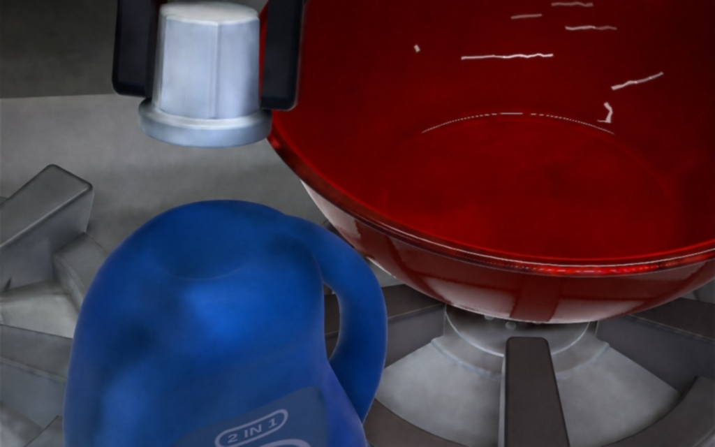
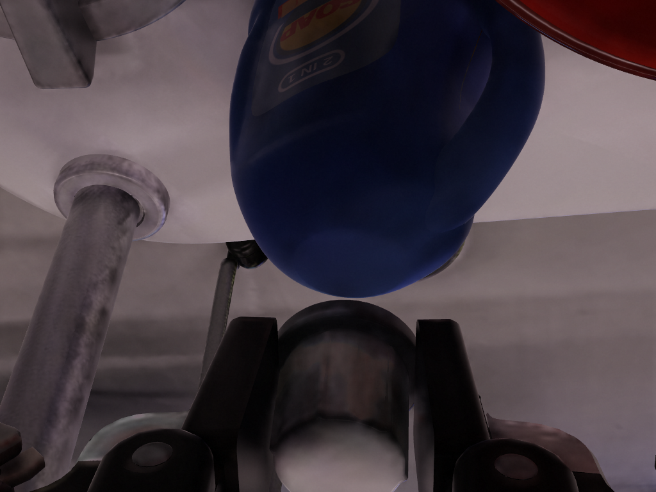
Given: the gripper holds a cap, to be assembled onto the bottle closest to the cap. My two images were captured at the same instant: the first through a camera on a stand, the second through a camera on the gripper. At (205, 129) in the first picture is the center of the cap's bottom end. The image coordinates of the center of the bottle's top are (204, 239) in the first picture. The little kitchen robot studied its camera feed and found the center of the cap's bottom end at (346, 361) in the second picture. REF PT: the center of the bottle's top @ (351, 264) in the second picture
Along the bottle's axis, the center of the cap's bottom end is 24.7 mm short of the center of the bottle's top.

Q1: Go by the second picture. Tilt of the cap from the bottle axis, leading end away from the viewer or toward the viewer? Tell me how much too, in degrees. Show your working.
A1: If it were straight, the cap would be seen about 60° from end-on
It's seen about 39° from end-on
Its back end leans 60 - 39 = 21° toward the viewer, so its leading end points away from the viewer
So: 21 degrees away
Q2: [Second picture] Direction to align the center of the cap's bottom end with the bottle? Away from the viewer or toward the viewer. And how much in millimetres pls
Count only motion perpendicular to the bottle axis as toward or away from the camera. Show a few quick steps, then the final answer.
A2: The second picture: leading end at (346, 361), bottle at (351, 264)
The first picture: leading end at (205, 129), bottle at (204, 239)
Let g be the gap along the axis, d the offset away from the second picture's camera, and s the offset to the right in the second picture
s ≈ 0.2 mm
In the second picture it looks 16.5 mm out along the axis: 0.8 g + 0.6 d = 16.5
In the first picture it looks 21.7 mm out along the axis: 0.74 g - 0.65 d - 0.15 s = 21.7
Solving: g = 24.7 mm, d = -5.4 mm
So: 5.4 mm away
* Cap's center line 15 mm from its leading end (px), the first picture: (207, 54)
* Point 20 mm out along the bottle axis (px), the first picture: (199, 164)
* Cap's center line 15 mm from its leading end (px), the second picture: (341, 423)
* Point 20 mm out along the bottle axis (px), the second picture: (345, 353)
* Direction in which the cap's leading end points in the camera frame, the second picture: [0.07, -0.50, 0.86]
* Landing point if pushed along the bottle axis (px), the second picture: (354, 248)
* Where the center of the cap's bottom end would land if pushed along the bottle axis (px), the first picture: (209, 222)
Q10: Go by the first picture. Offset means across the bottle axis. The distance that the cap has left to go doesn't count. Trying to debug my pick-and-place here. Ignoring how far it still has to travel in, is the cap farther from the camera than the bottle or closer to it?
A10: Farther
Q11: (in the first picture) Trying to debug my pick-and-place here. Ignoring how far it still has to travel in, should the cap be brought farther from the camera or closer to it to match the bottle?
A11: Closer
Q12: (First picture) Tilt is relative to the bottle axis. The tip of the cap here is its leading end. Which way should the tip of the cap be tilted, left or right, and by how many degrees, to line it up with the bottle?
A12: Right, 5 degrees
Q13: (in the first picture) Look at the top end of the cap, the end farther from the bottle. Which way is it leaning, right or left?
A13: Right
